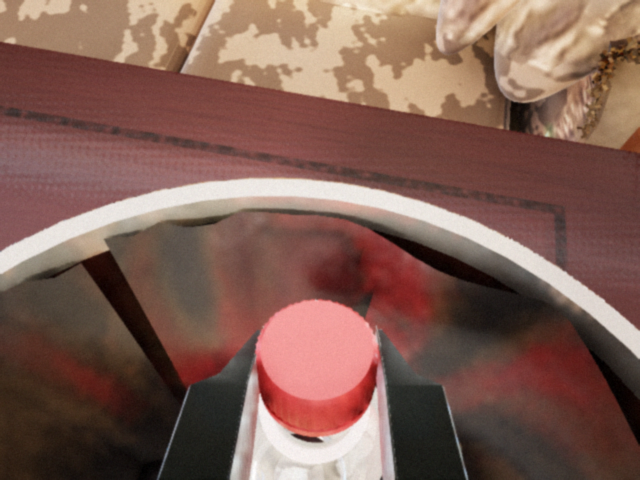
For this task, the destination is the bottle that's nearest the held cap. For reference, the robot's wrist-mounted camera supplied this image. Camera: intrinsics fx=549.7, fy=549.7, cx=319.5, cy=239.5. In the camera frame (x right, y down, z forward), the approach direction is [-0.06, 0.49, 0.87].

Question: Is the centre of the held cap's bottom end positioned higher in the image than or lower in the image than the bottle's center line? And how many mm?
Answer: 2.2 mm higher
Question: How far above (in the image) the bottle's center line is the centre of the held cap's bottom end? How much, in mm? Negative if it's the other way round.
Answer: 2.2
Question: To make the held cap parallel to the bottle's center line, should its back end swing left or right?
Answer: Right
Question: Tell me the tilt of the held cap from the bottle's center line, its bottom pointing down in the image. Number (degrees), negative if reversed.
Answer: 12
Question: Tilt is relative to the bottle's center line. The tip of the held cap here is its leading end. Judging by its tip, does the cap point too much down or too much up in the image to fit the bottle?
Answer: down
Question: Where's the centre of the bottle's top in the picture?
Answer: [314, 403]
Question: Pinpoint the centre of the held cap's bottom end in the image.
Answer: [316, 380]
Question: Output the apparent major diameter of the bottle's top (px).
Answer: 114
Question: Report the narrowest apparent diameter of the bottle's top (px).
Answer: 111
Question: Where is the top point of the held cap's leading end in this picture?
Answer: [317, 330]
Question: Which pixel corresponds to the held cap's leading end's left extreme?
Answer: [259, 380]
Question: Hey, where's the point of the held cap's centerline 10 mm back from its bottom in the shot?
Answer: [316, 362]
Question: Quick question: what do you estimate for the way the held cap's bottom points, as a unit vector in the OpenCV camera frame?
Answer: [0.00, 0.65, 0.76]
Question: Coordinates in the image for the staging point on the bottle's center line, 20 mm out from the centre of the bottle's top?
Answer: [318, 385]
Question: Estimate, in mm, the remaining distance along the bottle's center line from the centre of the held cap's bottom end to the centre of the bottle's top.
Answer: Hard to tell from nearly end-on: about 2 to 20 mm. A look from the side would settle it.
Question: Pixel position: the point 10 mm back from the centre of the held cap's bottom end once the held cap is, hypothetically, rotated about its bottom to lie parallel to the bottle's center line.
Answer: [318, 369]
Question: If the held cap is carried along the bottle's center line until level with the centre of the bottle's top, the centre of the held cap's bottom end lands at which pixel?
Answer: [313, 395]
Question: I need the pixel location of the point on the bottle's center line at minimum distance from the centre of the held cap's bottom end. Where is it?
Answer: [317, 388]
